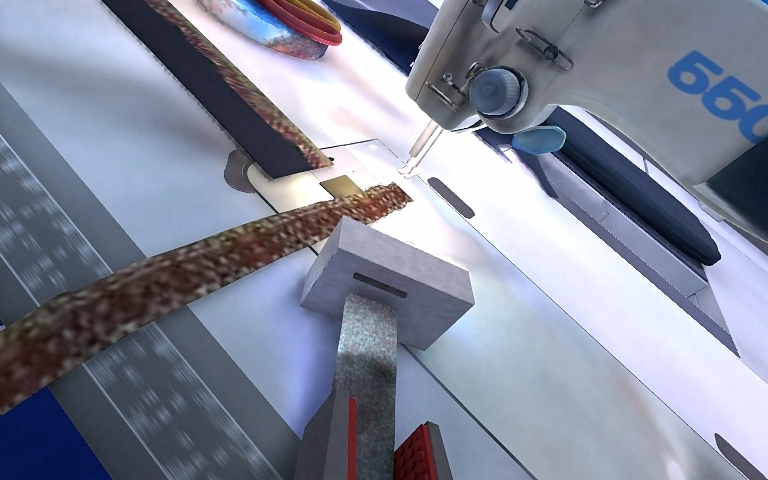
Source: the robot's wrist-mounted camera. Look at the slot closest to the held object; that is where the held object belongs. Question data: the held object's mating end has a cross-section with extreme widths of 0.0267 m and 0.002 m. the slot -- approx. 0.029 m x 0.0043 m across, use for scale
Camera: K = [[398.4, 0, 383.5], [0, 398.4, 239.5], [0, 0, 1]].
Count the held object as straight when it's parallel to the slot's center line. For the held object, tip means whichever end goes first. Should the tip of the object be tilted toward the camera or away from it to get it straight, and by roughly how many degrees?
Away from the camera, 2°

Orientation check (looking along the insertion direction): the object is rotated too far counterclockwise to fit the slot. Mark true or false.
True

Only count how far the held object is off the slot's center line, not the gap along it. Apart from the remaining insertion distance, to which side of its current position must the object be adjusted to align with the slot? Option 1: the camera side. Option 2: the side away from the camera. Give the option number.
1

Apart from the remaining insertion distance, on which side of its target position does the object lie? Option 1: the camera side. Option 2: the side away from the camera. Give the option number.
2

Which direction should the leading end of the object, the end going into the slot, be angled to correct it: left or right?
left

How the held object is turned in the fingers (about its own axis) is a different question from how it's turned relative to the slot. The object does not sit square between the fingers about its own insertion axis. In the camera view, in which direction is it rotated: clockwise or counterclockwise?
Counterclockwise
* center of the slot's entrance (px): [380, 285]
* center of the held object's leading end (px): [372, 300]
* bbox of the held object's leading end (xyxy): [347, 291, 397, 309]
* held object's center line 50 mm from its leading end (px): [362, 404]
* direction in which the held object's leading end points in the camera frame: [0.05, -0.67, 0.74]
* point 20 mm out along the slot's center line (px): [379, 319]
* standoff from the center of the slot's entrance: 4.5 mm
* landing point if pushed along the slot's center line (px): [372, 293]
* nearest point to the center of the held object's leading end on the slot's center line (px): [380, 292]
